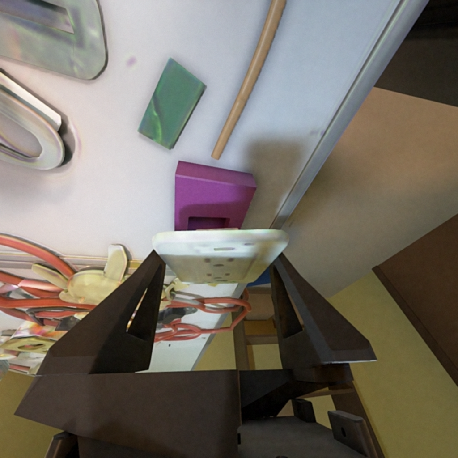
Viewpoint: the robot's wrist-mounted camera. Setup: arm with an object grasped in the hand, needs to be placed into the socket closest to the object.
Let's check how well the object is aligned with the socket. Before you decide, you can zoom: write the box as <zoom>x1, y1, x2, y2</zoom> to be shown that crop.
<zoom>170, 160, 300, 290</zoom>
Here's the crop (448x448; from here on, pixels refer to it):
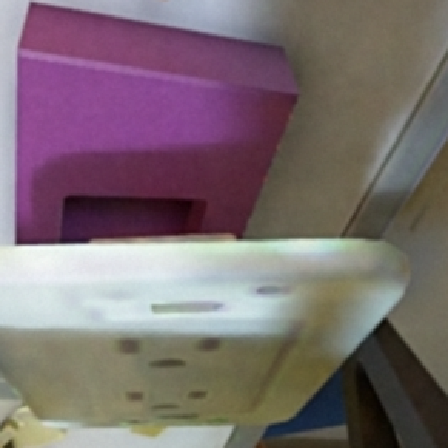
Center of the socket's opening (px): (119, 278)
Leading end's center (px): (162, 290)
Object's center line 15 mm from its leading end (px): (160, 345)
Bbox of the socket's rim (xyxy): [49, 194, 205, 342]
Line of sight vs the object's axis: 65 deg
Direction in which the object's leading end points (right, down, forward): [0.00, -0.87, 0.49]
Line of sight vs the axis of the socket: 50 deg
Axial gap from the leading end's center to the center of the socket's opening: 9.6 mm
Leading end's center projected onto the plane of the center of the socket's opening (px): (161, 262)
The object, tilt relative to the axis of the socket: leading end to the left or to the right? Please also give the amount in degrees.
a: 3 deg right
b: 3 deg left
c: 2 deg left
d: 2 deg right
a
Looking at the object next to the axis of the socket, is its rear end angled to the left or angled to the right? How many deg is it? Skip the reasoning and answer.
3 deg left
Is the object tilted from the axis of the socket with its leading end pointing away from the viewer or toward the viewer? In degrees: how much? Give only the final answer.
14 deg toward
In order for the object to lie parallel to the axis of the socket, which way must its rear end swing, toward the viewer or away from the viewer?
Toward
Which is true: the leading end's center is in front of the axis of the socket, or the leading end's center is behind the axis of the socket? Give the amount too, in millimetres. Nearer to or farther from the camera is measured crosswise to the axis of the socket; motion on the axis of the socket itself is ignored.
6.3 mm in front
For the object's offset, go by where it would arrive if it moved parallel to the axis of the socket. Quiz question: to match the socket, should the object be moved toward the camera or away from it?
Away from it
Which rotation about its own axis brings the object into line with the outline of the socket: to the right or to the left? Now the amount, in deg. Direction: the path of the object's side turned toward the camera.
11 deg right
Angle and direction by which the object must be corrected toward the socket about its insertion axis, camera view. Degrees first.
11° clockwise
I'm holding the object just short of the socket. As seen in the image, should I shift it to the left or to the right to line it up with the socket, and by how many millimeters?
To the left, 11.5 mm
